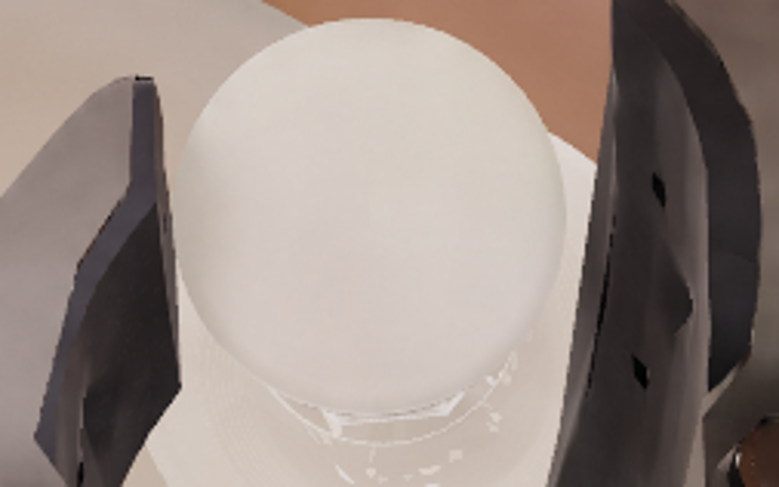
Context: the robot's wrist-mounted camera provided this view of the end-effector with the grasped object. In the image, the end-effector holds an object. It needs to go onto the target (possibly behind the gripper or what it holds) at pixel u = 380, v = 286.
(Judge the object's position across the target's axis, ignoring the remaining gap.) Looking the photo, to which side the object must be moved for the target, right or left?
Right

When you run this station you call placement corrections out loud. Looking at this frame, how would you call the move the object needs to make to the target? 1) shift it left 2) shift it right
2

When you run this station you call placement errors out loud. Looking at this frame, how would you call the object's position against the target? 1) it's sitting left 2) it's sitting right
1

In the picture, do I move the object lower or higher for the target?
Move it lower in the picture.

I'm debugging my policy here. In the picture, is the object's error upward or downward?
Upward

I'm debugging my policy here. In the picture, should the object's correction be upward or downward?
Downward
